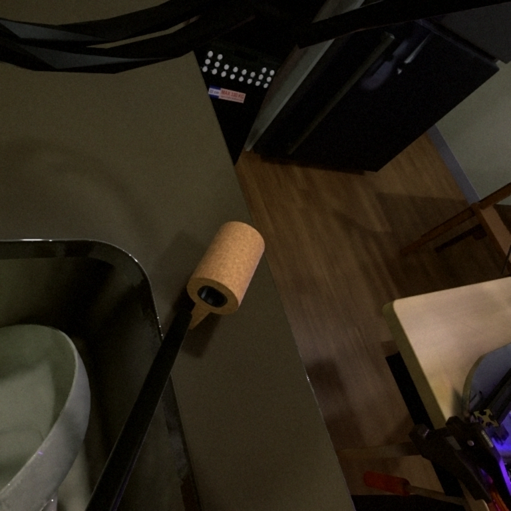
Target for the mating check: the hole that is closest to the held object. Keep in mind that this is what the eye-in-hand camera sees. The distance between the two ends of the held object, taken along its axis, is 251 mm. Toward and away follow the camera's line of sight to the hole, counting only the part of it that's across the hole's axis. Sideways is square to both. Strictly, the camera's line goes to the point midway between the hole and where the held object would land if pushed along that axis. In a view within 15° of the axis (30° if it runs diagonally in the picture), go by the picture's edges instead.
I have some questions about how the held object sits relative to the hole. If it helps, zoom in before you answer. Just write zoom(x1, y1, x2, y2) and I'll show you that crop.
zoom(90, 220, 250, 380)
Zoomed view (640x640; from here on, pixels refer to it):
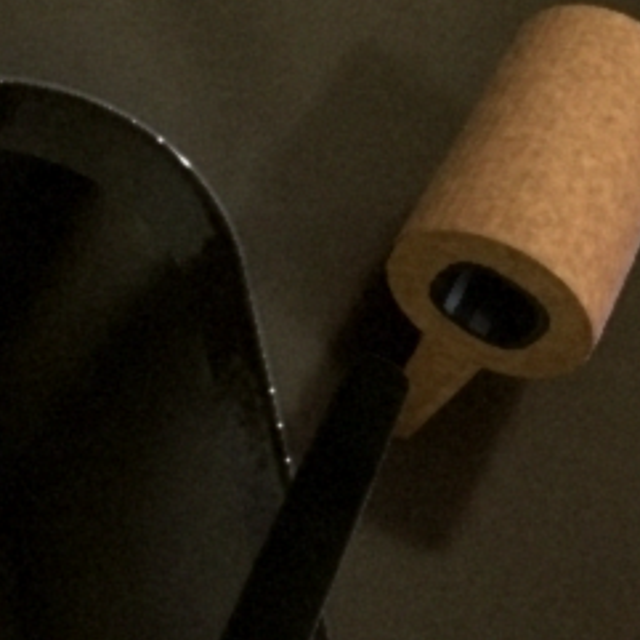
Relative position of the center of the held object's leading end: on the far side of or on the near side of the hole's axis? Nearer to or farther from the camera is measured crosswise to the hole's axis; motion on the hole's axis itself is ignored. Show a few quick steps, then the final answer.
Leading end at [377, 377], hole at [488, 307]
Gap along the axis ≈ 18.2 mm
Pushed straight in, it lands at [441, 262]
Its miss has a component of 17.6 px to the near side
Scale that way ≈ 4.43 px/mm
Offset = 17.6 / 4.43 = 4.0 mm
Answer: Near side
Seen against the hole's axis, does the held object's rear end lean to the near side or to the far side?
Near side
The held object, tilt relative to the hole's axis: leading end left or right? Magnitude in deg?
Left, 4°
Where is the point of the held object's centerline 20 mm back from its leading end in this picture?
[328, 493]
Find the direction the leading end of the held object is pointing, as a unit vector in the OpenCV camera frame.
[0.10, -0.48, 0.87]
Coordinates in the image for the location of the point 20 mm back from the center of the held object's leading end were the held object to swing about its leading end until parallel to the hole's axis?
[297, 523]
